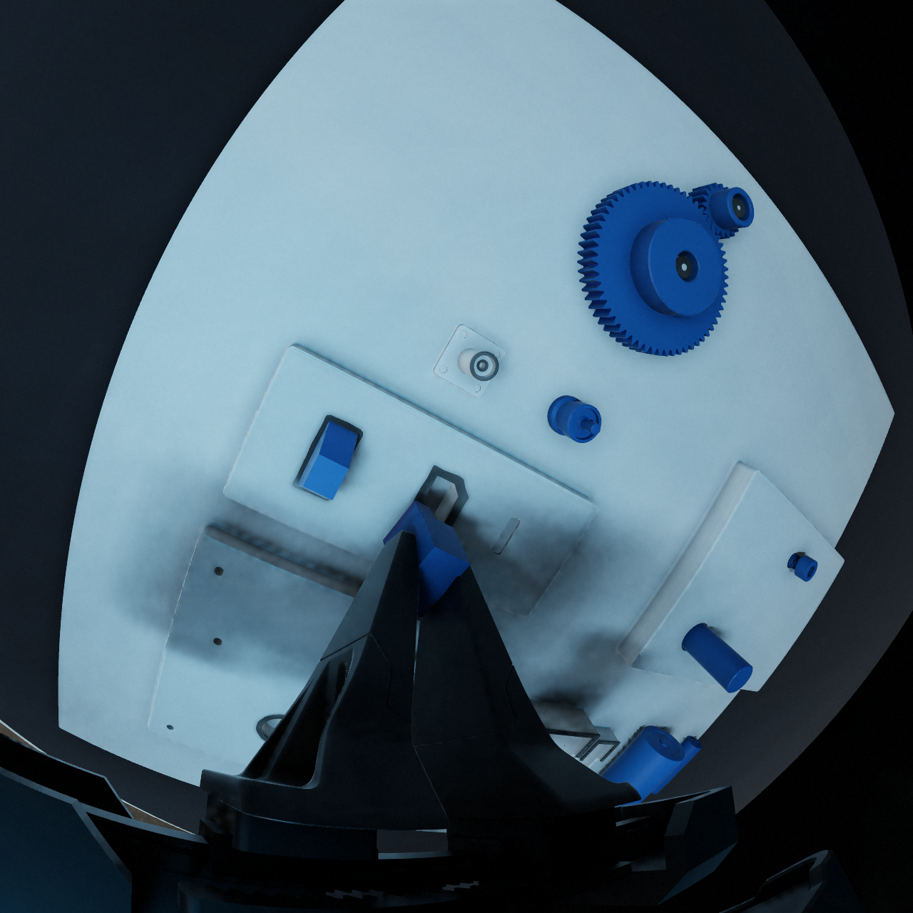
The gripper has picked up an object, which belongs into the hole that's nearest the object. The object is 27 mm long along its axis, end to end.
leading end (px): (408, 525)
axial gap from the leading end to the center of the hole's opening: 6.9 mm

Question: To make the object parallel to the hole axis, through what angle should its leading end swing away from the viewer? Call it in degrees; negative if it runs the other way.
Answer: 9
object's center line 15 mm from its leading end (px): (418, 556)
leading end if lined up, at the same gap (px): (441, 516)
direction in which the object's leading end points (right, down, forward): [-0.26, -0.43, 0.86]
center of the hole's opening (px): (436, 507)
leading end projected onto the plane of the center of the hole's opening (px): (405, 516)
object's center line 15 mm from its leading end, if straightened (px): (416, 549)
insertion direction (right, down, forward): [-0.24, -0.29, 0.93]
